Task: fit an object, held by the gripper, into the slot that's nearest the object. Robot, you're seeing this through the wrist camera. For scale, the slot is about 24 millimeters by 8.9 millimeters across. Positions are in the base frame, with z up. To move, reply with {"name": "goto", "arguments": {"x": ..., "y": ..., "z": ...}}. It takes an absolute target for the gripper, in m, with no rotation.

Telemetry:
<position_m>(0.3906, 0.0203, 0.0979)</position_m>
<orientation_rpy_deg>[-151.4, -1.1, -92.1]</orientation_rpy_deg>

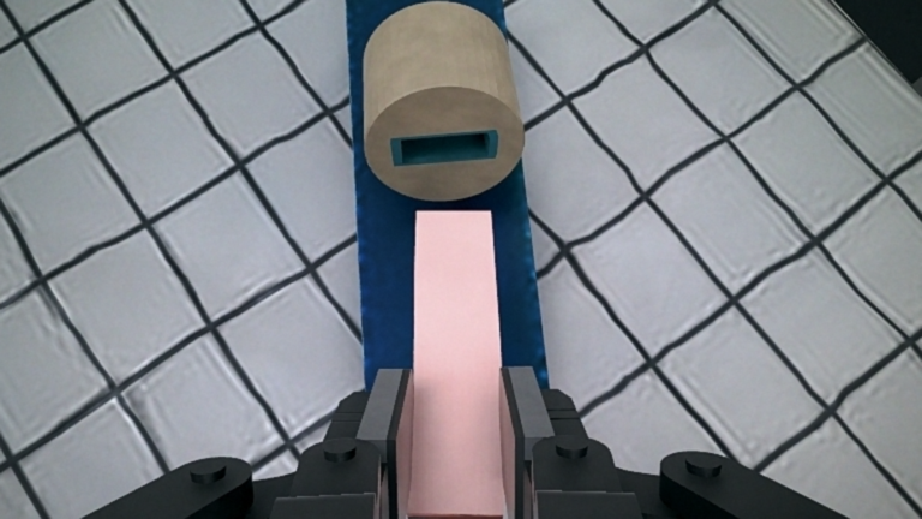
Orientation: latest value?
[-151.4, -1.1, -92.1]
